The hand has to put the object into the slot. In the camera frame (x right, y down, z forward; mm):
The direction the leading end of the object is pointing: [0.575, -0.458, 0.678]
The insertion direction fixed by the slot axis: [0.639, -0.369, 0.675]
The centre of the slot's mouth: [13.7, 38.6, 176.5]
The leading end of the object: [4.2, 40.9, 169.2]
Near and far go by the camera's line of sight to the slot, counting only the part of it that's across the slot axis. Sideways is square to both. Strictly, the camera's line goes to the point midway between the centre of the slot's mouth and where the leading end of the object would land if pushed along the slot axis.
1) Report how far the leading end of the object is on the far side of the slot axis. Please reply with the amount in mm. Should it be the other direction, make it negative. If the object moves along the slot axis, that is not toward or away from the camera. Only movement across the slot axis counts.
0
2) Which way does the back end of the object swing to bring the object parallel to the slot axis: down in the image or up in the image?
up
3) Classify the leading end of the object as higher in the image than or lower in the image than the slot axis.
higher
